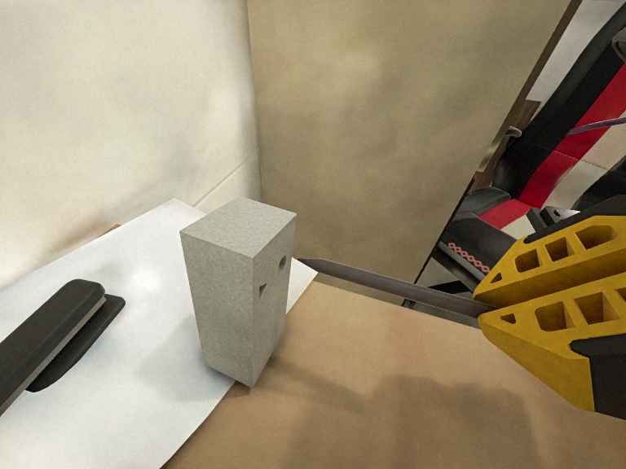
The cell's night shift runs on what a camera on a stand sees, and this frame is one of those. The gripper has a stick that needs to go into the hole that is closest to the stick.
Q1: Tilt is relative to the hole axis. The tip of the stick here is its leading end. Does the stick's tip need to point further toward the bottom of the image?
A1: No
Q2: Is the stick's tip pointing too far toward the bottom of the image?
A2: Yes
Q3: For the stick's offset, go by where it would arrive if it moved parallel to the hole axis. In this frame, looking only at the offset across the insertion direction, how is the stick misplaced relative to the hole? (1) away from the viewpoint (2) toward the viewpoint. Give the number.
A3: 1
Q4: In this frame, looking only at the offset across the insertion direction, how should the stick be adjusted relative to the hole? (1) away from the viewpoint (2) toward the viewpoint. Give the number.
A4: 2
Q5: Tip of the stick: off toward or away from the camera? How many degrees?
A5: Away, 2°
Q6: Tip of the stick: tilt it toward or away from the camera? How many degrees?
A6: Toward, 2°
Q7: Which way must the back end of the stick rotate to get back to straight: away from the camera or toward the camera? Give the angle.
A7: Away from the camera, 2°
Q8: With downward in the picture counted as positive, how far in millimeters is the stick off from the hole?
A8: -5 mm
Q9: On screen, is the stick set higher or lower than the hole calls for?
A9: higher
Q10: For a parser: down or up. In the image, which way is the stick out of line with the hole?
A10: up
